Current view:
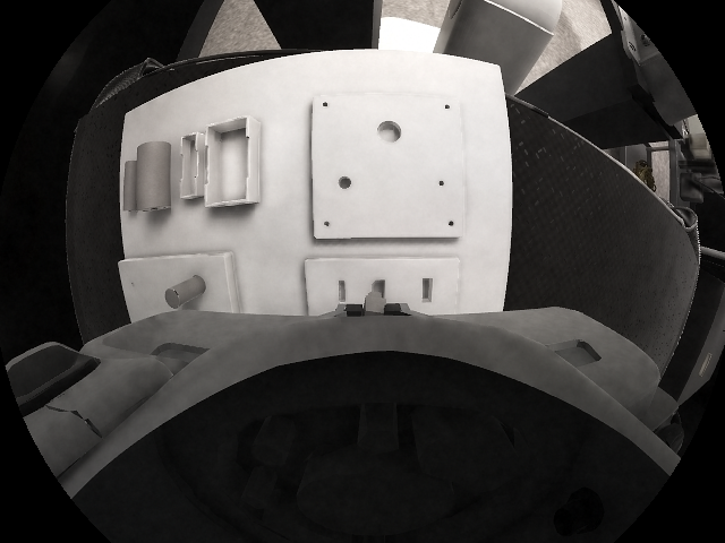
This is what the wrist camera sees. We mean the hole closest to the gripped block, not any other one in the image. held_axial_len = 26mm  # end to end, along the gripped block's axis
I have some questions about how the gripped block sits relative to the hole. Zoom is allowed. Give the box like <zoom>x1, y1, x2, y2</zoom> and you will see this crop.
<zoom>300, 250, 420, 370</zoom>
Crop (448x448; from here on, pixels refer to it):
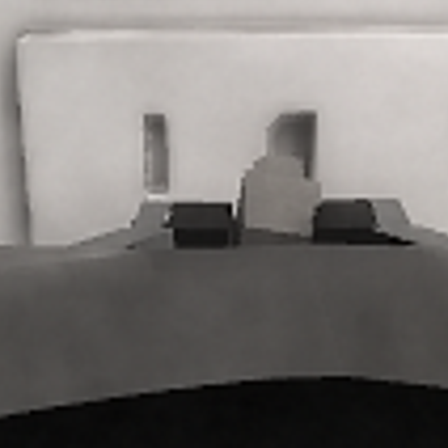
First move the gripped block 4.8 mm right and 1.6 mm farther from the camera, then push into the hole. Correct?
Not yet. Swing the gripped block's tail end 2 deg right and 12 deg closer to the camera, pivoting on its leading end. Then make that move, and slide it straight in.
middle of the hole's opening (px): (290, 156)
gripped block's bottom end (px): (269, 195)
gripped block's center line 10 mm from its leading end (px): (270, 228)
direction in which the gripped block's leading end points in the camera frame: [0.02, -0.44, 0.90]
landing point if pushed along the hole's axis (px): (266, 152)
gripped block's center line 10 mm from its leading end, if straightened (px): (271, 216)
